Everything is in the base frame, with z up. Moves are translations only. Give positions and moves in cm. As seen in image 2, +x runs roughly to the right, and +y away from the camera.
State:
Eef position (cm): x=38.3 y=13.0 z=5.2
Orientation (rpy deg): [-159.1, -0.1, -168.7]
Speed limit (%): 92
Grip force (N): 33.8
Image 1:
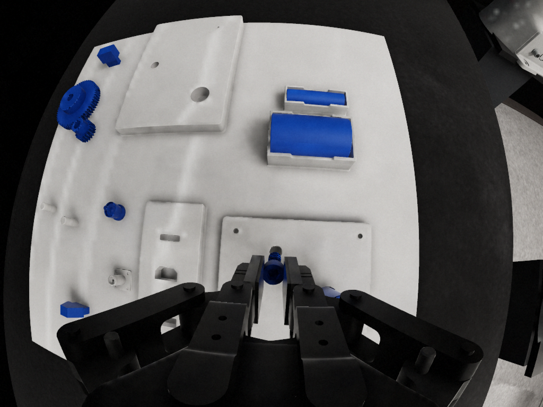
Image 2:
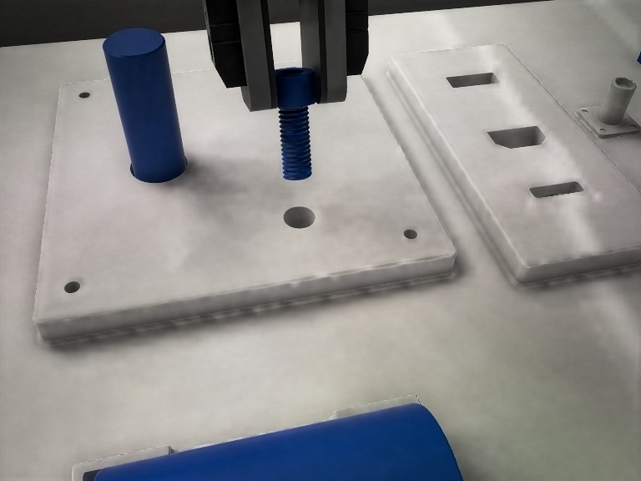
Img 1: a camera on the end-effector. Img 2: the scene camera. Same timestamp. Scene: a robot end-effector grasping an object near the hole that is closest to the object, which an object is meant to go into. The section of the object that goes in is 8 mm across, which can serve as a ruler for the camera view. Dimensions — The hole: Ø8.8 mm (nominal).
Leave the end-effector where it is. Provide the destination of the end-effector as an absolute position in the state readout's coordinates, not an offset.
x=38.3 y=13.0 z=5.2
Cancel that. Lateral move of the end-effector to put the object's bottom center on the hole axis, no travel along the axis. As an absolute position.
x=38.3 y=12.6 z=5.2
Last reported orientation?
[-159.1, -0.1, -168.7]
